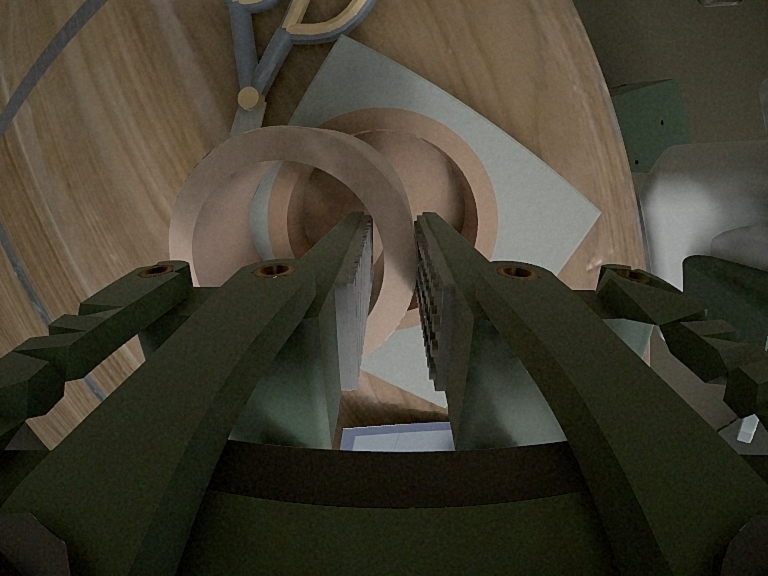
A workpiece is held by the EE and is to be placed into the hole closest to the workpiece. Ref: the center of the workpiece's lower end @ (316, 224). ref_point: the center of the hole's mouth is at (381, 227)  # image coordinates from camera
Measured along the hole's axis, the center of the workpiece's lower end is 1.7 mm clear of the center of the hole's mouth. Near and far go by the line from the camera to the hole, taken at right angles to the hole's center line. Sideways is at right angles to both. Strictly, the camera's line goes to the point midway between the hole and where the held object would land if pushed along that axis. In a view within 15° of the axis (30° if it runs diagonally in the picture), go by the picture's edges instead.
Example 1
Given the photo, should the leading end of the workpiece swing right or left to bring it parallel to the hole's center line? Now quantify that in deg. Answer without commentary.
1° left
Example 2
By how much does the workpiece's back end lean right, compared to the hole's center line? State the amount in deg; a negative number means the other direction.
-1
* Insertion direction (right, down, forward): [0.02, -0.41, 0.91]
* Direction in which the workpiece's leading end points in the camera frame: [0.03, -0.40, 0.92]
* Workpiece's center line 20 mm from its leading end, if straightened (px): (305, 237)
